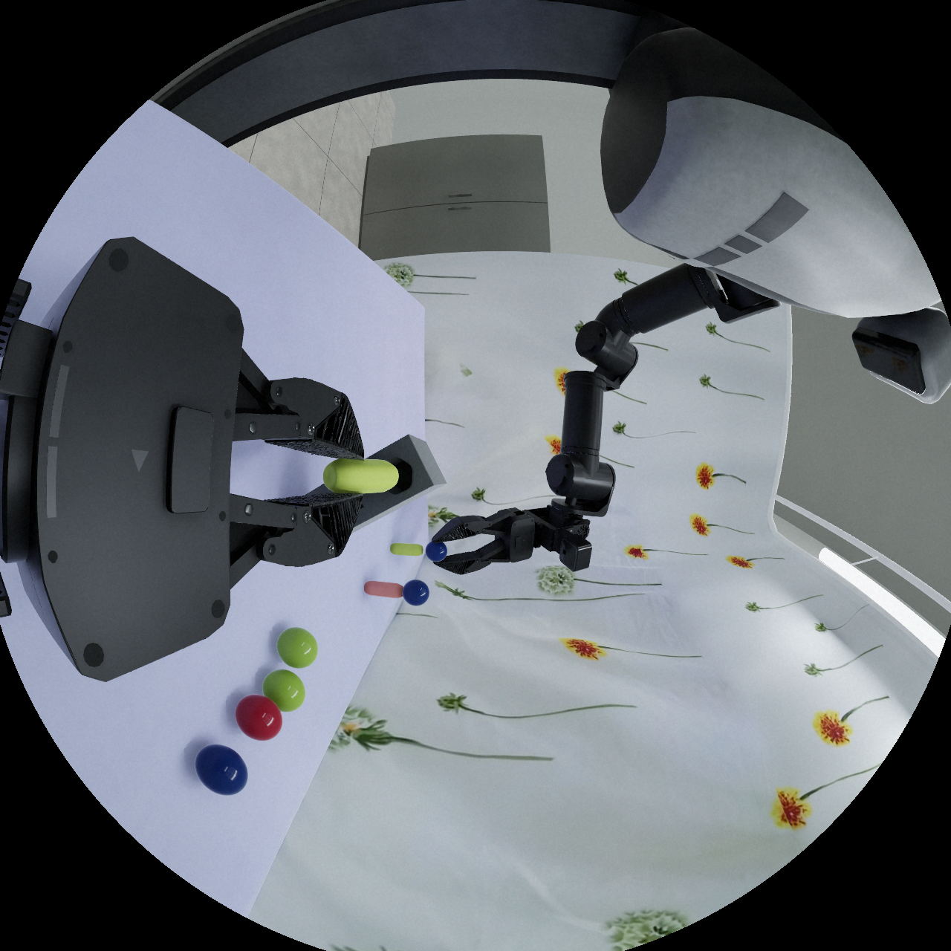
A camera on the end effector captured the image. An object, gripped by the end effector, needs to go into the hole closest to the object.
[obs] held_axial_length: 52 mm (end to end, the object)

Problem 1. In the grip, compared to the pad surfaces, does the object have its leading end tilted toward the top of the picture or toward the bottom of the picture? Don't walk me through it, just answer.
Up
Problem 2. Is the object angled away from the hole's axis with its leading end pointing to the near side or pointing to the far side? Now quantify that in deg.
23 degrees to the near side
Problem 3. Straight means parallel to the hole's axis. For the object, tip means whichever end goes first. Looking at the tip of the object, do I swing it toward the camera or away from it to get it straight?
Away
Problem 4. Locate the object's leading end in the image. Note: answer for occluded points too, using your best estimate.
[391, 475]
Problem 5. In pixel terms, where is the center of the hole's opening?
[395, 475]
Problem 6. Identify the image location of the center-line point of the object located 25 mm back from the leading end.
[364, 476]
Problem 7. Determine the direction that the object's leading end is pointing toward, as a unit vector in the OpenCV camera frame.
[0.46, 0.00, 0.89]
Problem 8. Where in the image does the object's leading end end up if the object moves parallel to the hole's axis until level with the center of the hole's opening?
[395, 475]
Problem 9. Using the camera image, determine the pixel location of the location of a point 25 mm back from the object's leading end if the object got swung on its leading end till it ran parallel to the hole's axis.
[378, 475]
